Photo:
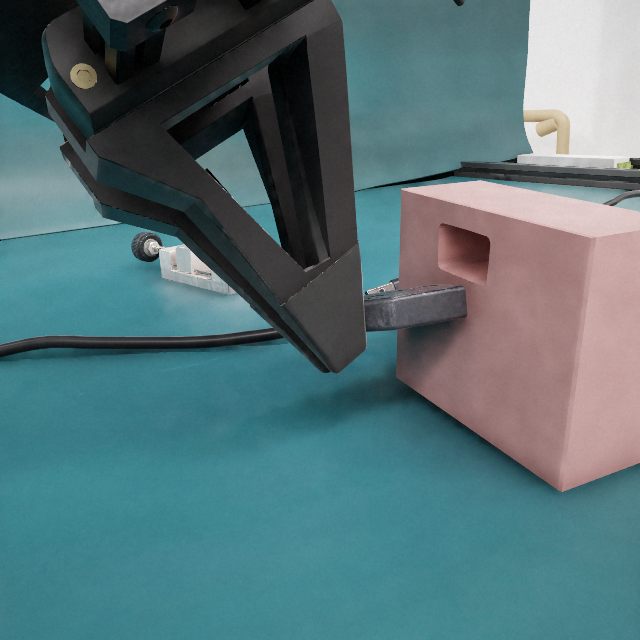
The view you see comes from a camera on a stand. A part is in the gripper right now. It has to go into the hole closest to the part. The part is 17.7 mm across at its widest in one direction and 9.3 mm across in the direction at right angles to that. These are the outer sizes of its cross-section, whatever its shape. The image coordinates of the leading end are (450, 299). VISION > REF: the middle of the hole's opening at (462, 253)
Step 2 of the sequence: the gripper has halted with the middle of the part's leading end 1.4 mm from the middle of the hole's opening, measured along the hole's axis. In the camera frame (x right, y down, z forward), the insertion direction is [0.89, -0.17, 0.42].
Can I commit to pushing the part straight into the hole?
Not yet. Tilt the part's back end 3 degrees toward the viewer, pivoting on its leading end. Twist it 14 degrees clockwise, as seen from its back end. Shift the part 12.3 mm toward the top of the picture and 7.2 mm toward the viewer. Then slide it straight in.
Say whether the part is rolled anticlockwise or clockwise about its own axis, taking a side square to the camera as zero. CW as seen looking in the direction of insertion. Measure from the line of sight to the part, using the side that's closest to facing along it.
clockwise
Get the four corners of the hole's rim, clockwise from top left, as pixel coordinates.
(439, 221), (490, 237), (486, 288), (437, 268)
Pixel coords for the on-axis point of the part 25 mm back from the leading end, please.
(372, 312)
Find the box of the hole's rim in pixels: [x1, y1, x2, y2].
[437, 221, 490, 288]
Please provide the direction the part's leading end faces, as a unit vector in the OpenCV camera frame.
[0.92, -0.15, 0.36]
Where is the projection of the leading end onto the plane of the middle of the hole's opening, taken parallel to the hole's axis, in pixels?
(454, 299)
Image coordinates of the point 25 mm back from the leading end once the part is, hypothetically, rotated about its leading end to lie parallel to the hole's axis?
(375, 314)
